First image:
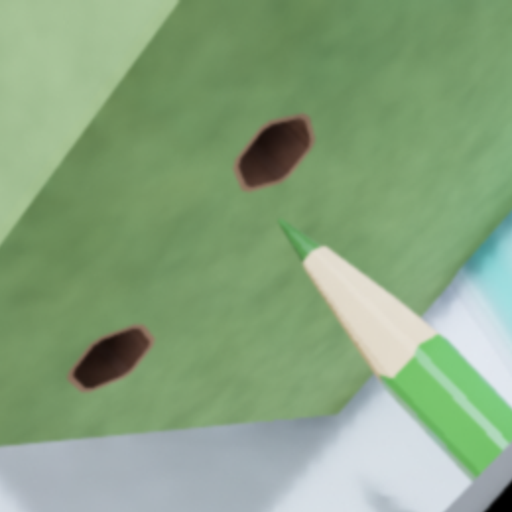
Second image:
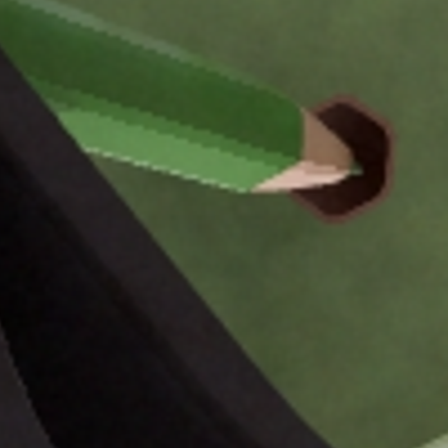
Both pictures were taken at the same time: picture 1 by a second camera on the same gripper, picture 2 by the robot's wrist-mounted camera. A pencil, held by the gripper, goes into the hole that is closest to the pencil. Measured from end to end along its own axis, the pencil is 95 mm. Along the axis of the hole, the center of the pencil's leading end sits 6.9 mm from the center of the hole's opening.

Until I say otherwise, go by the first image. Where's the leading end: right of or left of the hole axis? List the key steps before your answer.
Leading end at x=279, y=220, hole at x=275, y=153
Gap along the axis ≈ 6.9 mm
Pushed straight in, it lands at x=233, y=172
Its miss has a component of 43.5 px left
Scale that way ≈ 9.89 px/mm
Offset = 43.5 / 9.89 = 4.4 mm
Answer: left

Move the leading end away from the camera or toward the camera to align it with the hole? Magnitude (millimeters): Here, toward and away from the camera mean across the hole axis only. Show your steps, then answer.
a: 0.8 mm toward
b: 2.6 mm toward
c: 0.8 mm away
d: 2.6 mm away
The first image: leading end at x=279, y=220, hole at x=275, y=153
The second image: leading end at x=360, y=169, hole at x=338, y=159
Let g be the gap along the axis, d the offset away from the first image's camera, and s the offset to the right in the first image
s ≈ -4.4 mm
In the first image it looks 4.6 mm out along the axis: 0.87 g + 0.5 d + 0.01 s = 4.6
In the second image it looks 0.3 mm across the axis (down is positive): -0.89 d + 0.46 s = 0.3
Solving: g = 6.8 mm, d = -2.6 mm
Answer: d

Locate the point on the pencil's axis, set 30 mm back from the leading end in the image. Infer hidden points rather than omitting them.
x=484, y=436

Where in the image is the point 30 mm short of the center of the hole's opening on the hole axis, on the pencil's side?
x=475, y=359

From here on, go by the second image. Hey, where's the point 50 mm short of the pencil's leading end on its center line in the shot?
x=34, y=65

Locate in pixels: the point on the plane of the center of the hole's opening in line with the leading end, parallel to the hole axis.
x=394, y=180
